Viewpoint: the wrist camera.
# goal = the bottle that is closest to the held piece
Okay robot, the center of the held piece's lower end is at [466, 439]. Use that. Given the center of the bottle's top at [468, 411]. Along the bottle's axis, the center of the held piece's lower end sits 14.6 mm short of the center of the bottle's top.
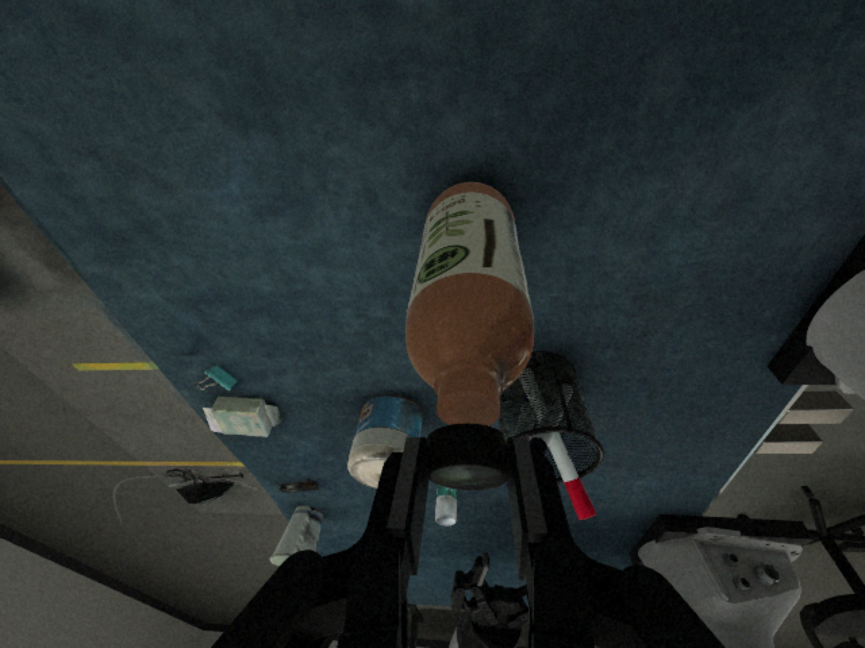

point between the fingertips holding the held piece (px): [466, 469]
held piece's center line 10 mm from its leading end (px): [466, 465]
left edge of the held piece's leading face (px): [426, 437]
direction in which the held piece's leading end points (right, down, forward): [0.08, -0.75, 0.66]
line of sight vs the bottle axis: 53 degrees
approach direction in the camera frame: [0.08, -0.64, 0.76]
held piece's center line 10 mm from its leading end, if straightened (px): [466, 463]
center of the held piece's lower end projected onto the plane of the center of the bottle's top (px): [467, 407]

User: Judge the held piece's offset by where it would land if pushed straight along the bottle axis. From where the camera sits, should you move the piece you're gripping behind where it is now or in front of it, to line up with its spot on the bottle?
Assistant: Behind

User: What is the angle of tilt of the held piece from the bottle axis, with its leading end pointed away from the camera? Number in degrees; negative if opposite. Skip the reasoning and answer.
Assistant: -9
